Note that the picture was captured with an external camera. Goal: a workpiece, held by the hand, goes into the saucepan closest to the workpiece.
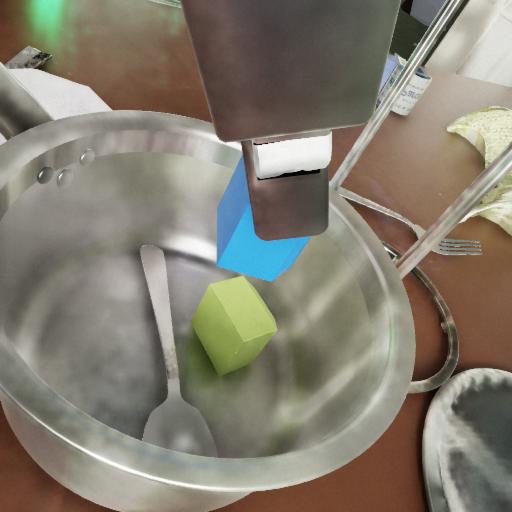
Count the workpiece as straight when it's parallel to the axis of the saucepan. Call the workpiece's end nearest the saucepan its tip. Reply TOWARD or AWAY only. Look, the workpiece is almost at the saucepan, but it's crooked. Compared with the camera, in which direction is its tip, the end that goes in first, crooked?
TOWARD
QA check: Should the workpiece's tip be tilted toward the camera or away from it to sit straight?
The tip should be tilted 6° away from the camera.
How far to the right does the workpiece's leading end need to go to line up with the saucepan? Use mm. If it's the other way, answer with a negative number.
-8.2
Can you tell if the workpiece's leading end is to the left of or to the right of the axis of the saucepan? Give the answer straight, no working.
Right
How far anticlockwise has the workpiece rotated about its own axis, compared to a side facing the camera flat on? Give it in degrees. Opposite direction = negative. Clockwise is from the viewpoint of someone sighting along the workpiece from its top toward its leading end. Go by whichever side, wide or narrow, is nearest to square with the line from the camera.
20
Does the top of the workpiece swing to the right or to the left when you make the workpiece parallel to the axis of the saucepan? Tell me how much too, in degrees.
Left, 1 deg
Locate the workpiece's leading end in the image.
[244, 243]
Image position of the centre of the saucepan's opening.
[219, 241]
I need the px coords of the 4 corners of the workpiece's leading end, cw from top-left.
[216, 208], [268, 225], [276, 284], [216, 266]
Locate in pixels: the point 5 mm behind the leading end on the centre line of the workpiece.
[250, 233]
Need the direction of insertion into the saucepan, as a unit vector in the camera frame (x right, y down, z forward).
[-0.38, 0.65, 0.66]
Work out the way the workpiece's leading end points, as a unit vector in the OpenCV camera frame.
[-0.41, 0.70, 0.58]
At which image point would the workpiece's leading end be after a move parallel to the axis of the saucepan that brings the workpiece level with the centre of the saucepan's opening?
[242, 248]
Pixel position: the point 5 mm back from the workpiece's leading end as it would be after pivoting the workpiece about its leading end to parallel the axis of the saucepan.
[250, 234]
